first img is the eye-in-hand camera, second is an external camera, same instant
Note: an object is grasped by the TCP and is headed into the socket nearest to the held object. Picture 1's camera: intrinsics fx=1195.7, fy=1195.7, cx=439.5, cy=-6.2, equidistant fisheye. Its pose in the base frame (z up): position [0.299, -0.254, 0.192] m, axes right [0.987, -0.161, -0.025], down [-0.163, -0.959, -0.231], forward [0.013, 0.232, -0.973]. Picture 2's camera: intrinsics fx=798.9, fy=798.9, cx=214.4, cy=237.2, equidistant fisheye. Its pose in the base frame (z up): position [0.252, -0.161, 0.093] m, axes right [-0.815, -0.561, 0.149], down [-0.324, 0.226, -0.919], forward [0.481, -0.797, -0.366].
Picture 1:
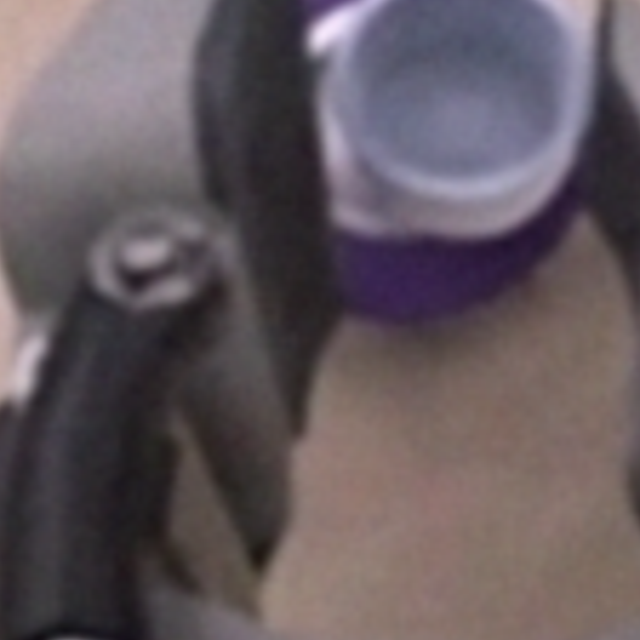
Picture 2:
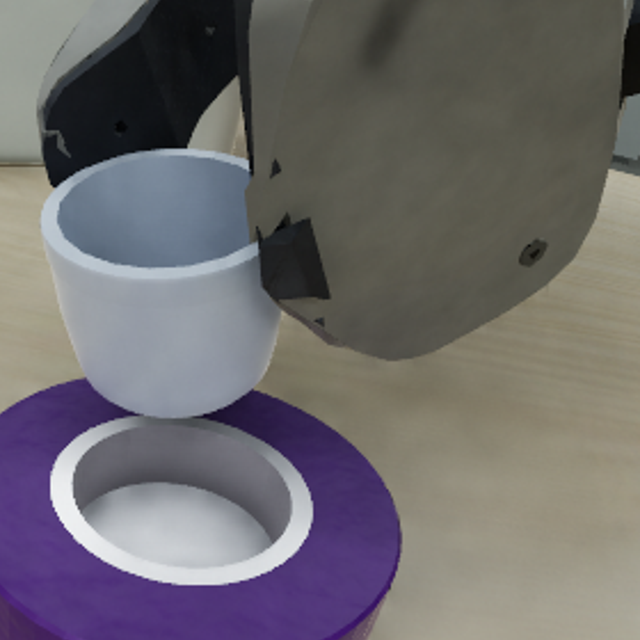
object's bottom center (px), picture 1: (464, 145)
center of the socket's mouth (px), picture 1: (396, 115)
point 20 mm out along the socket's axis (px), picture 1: (386, 93)
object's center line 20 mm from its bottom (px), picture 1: (462, 81)
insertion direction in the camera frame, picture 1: [0.03, 0.23, 0.97]
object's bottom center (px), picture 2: (176, 355)
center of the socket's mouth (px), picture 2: (183, 489)
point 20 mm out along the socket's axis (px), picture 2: (205, 357)
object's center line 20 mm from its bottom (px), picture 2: (167, 225)
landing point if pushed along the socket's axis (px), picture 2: (164, 438)
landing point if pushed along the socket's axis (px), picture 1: (465, 155)

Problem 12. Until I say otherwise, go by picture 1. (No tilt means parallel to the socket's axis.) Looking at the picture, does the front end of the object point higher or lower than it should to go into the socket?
lower

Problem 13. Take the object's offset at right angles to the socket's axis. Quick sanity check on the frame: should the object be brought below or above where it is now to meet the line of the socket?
Above

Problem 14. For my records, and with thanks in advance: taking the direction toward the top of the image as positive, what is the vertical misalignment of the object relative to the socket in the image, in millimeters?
-5.7 mm

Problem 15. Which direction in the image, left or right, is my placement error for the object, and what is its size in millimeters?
Right, 9.6 mm

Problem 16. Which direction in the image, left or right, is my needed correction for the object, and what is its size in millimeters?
Left, 9.6 mm

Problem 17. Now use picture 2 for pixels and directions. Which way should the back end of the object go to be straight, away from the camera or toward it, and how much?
Away from the camera, 12 degrees.
